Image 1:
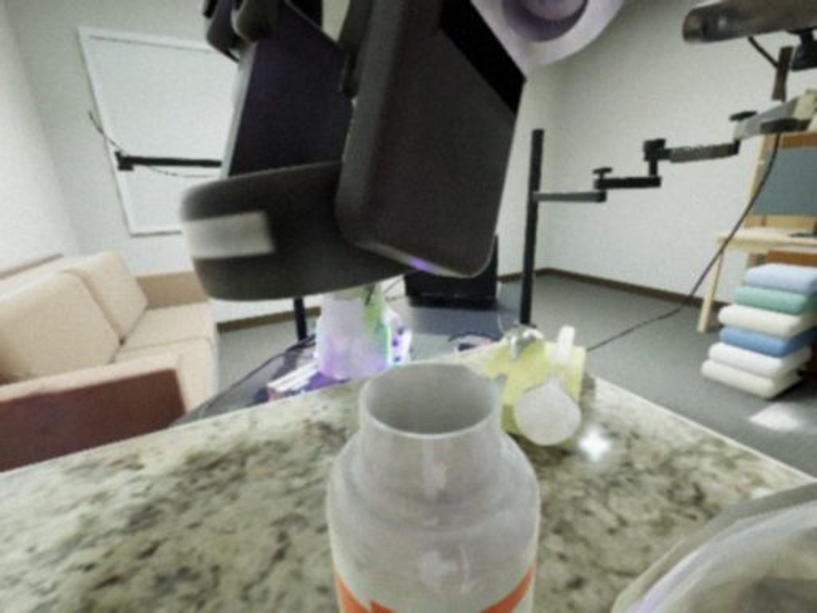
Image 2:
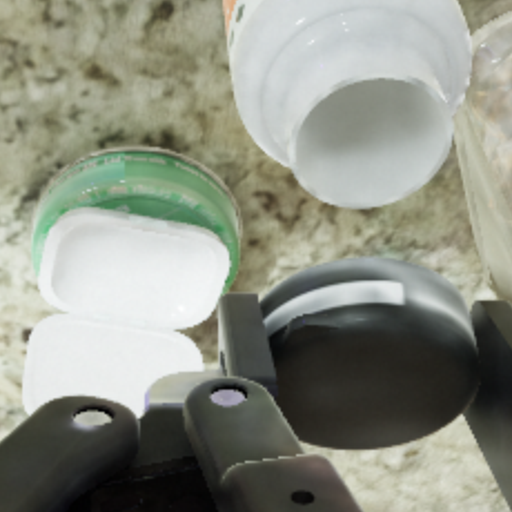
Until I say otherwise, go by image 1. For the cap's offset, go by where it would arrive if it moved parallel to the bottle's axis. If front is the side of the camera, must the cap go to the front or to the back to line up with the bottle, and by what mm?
To the back, 8.4 mm.

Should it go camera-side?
No.

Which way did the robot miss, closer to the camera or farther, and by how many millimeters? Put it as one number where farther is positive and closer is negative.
-8.4 mm

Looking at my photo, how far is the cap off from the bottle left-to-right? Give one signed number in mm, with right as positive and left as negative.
-17.3 mm

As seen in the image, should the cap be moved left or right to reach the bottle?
Right

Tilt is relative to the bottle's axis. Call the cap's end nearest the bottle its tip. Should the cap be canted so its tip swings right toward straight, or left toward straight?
Left

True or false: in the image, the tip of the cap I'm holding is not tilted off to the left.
True

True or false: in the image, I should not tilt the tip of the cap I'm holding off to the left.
False
